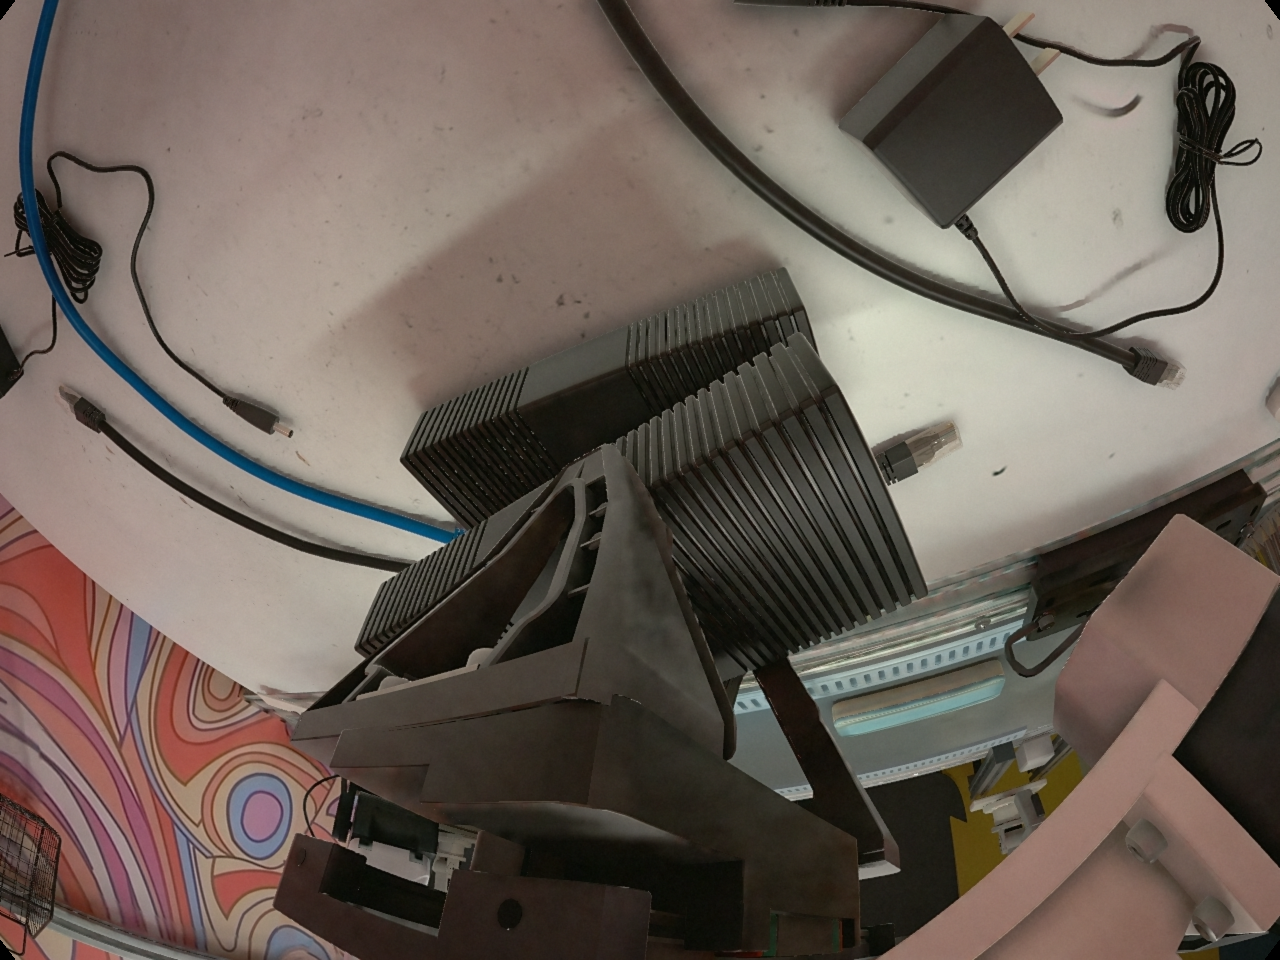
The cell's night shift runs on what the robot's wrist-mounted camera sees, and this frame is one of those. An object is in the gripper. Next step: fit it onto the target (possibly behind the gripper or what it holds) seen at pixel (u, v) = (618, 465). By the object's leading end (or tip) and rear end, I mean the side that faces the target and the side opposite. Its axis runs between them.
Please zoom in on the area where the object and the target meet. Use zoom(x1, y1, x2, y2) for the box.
zoom(270, 170, 1020, 920)
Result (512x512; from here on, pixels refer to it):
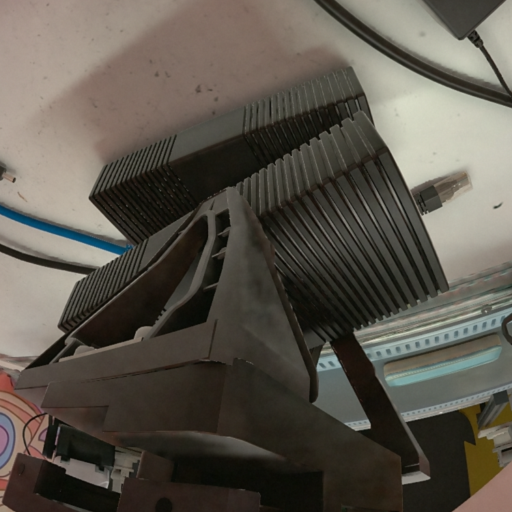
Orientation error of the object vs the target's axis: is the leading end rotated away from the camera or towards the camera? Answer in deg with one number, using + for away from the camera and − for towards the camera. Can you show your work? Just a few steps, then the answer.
If it were straight, the object would be seen about 54° from end-on
It's seen about 45° from end-on
Its rear end leans 54 - 45 = 9° towards the camera, so its leading end points away from the camera
Final answer: 9
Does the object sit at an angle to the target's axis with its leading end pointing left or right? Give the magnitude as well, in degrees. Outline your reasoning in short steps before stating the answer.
Leading end at x=240, y=267
10 mm back along its center line: x=239, y=285
If it were straight, that would be at x=238, y=288
The difference has a component of 0.3 px right
At about 2.61 px/mm, that's 0.3 / 2.61 = 0.1 mm
Its rear end leans asin(0.1 / 10) = 1° that way, so its leading end points left
Final answer: 1° left
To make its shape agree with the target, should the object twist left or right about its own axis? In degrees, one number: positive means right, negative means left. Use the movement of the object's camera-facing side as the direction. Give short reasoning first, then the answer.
Across its leading end, its midline runs from x=126, y=321 to x=401, y=184
Matched to the target, that would run from x=110, y=307 to x=409, y=208
So it's rolled about 10° left
Final answer: 10
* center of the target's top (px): x=238, y=201
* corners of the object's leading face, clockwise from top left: x=75, y=281, x=361, y=108, x=427, y=242, x=172, y=353
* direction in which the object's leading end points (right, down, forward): [0.01, -0.59, 0.81]
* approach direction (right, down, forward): [0.03, -0.71, 0.70]
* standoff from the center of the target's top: 38.4 mm
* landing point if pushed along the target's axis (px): x=244, y=201
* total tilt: 10°
